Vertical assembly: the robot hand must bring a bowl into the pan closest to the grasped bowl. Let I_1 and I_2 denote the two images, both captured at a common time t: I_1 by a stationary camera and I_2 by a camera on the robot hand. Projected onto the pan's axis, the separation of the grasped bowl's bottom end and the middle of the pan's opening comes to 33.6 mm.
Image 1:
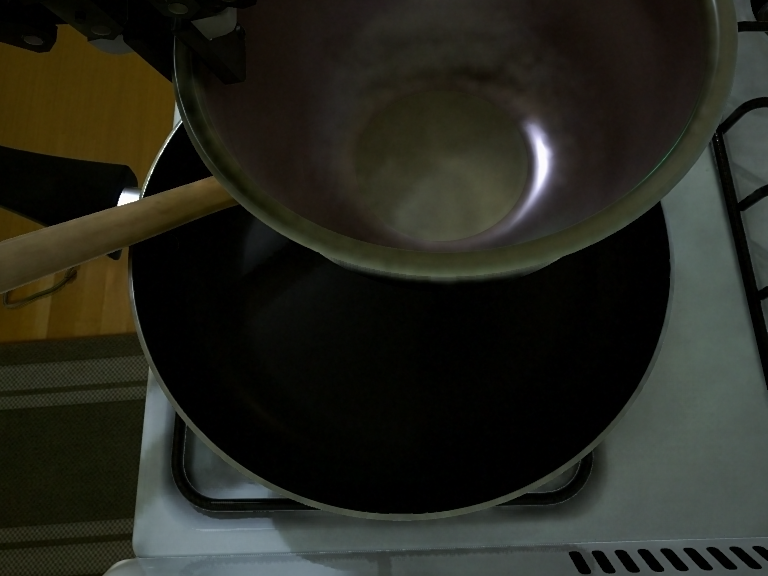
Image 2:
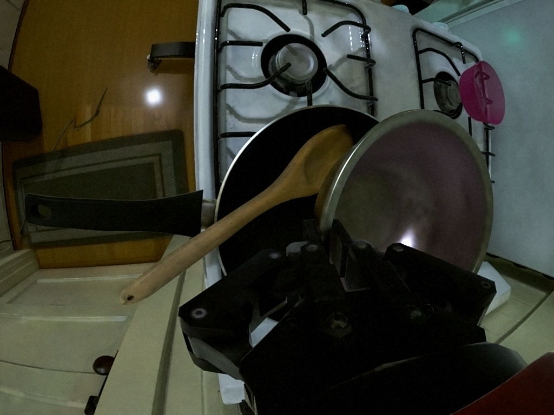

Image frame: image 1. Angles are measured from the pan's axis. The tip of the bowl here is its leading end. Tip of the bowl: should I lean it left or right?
Left.
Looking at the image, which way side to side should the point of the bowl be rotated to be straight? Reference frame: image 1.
Left
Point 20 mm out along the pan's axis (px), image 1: (400, 215)
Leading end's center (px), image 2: (369, 213)
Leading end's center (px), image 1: (440, 163)
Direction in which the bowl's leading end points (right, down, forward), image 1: [0.07, 0.34, 0.94]
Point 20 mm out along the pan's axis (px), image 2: (346, 230)
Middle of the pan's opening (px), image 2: (337, 225)
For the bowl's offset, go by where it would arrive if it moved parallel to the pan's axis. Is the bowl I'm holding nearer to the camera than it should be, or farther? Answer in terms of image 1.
It's farther than it should be.
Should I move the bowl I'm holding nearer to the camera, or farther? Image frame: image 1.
I should move it nearer.
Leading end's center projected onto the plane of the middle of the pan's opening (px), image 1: (435, 198)
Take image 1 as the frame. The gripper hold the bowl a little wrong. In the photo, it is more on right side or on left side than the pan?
Right side
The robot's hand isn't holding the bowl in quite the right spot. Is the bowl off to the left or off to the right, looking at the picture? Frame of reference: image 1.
It's off to the right.
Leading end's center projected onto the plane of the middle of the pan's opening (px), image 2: (352, 208)
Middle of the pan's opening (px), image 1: (400, 233)
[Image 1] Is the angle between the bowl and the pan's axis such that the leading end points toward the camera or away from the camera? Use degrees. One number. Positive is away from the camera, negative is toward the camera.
-1
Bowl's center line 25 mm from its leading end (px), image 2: (382, 218)
